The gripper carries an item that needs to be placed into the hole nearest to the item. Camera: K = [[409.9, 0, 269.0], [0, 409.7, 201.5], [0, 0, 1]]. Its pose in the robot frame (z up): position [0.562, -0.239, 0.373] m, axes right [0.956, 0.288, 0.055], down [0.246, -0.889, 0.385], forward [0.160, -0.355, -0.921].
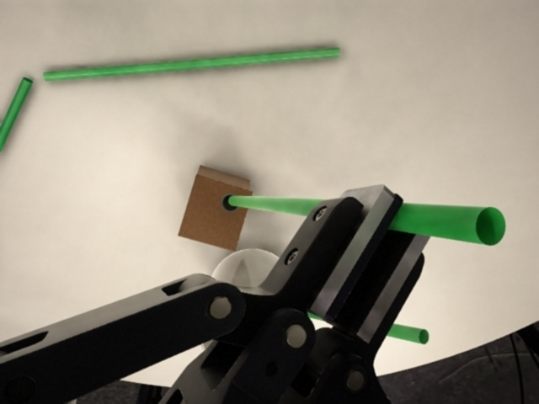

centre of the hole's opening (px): (230, 203)
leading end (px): (233, 200)
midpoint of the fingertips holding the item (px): (389, 209)
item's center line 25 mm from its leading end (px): (240, 201)
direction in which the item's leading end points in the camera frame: [-0.29, -0.02, 0.96]

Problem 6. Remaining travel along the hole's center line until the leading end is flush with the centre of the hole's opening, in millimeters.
Unclear when looking along the axis: roughly 0 to 31 mm. A look from the side would help.

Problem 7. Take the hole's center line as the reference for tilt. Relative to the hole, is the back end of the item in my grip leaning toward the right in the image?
Yes

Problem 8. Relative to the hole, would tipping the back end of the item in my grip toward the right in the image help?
No

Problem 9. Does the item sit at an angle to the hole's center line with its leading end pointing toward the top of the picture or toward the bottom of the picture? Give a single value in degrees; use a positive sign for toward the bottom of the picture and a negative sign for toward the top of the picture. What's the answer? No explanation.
-0.3

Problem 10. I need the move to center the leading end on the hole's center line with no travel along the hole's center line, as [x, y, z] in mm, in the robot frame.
[0.0, -2.1, 0.9]

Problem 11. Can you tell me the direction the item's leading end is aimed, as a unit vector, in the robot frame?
[-0.13, -0.40, -0.91]

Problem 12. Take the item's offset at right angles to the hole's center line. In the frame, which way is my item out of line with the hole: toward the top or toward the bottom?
top

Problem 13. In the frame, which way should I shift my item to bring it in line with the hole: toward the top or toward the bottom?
bottom
